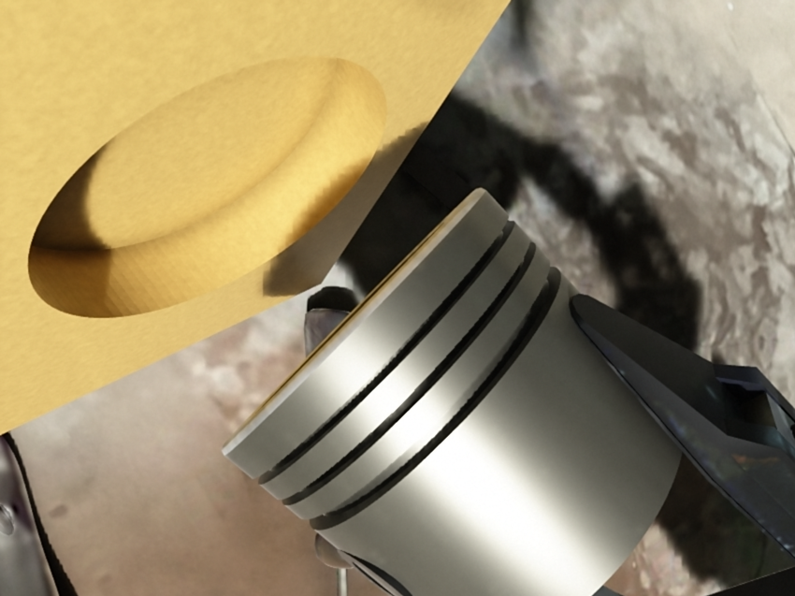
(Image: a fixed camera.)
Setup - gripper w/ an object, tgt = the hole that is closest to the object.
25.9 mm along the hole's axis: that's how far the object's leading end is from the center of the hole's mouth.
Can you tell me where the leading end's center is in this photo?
(352, 313)

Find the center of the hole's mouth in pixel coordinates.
(235, 204)

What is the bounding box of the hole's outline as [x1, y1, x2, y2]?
[28, 56, 387, 318]

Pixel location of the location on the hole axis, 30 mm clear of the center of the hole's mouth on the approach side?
(343, 347)

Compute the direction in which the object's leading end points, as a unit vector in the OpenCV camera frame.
[-0.69, -0.69, -0.22]

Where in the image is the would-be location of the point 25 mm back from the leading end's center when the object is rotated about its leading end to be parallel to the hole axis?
(440, 428)

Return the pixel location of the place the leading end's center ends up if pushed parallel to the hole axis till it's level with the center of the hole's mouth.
(261, 192)

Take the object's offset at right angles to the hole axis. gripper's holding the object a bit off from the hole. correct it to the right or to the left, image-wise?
to the left

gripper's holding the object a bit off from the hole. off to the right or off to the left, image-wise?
to the right

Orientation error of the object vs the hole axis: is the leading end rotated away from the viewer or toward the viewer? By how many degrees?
toward, 11°

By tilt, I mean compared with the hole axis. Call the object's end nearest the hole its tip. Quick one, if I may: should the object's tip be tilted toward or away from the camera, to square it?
Away

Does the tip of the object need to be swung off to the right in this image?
Yes.

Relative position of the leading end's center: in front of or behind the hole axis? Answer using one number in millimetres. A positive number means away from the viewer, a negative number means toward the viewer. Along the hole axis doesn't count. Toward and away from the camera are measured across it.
2

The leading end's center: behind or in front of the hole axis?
behind
